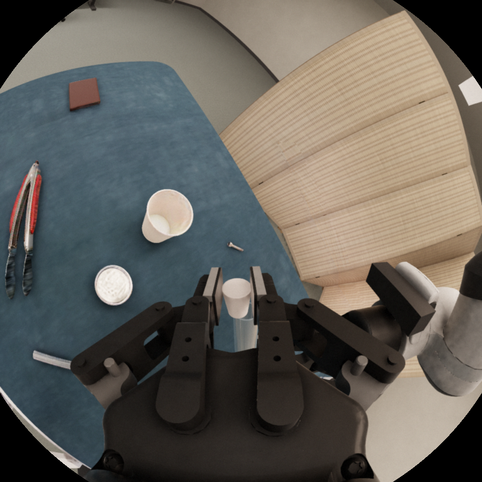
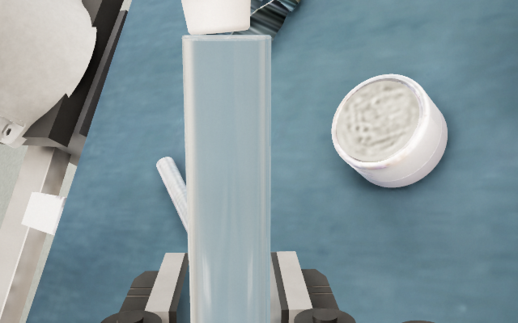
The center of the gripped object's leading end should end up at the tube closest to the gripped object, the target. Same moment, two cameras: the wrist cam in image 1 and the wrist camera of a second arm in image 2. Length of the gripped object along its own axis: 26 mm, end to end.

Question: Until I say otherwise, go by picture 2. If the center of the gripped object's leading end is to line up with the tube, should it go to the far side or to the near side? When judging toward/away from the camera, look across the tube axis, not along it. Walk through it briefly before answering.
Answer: Picture 2: leading end at [219, 32], tube at [226, 35]
Picture 1: leading end at [238, 311], tube at [246, 310]
Let g be the gap along the axis, d the offset away from picture 2's camera, and s the offset to the right in picture 2
s ≈ -1.7 mm
In picture 2 it looks 0.7 mm out along the axis: 1.0 g = 0.7
In picture 1 it looks -6.3 mm across the axis (right is positive): -1.0 d - 0.06 s = -6.3
Solving: g = 0.7 mm, d = 6.4 mm
Answer: Near side
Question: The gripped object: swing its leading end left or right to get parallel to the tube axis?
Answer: Left
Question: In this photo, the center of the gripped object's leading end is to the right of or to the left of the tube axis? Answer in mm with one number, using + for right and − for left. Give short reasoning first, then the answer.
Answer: Leading end at [219, 32], tube at [226, 35]
Gap along the axis ≈ 0.7 mm
Pushed straight in, it lands at [219, 35]
Its miss has a component of 7.2 px left
Scale that way ≈ 4.15 px/mm
Offset = 7.2 / 4.15 = 1.7 mm
Answer: -1.7
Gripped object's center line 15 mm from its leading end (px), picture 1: [237, 298]
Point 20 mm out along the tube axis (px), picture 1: [246, 291]
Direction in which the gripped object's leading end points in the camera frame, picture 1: [0.02, 0.87, 0.50]
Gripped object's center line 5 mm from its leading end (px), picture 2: [217, 11]
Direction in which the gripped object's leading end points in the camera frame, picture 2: [0.09, 0.98, 0.19]
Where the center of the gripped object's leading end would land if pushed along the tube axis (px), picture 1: [238, 312]
